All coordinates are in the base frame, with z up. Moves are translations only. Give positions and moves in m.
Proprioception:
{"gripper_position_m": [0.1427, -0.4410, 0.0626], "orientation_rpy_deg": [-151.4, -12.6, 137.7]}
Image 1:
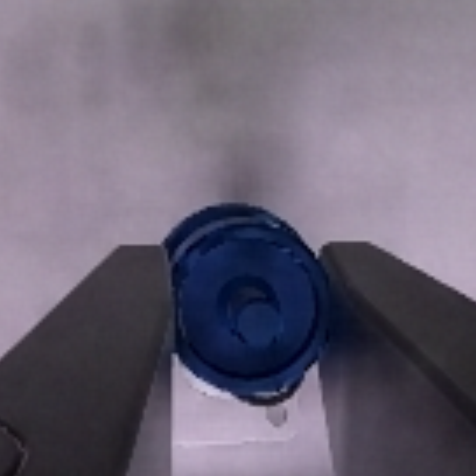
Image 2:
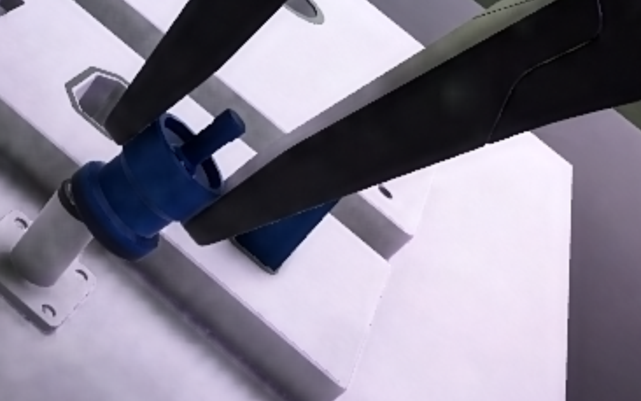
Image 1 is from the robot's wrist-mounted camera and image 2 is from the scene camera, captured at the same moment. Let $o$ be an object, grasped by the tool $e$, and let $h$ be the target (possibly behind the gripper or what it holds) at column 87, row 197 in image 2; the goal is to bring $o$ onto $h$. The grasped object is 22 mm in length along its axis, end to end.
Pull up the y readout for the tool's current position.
-0.4410
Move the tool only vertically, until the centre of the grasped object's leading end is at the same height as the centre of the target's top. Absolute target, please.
[0.1427, -0.4410, 0.0589]
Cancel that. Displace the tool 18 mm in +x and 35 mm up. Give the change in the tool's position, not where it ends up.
[0.0180, 0.0000, 0.0350]
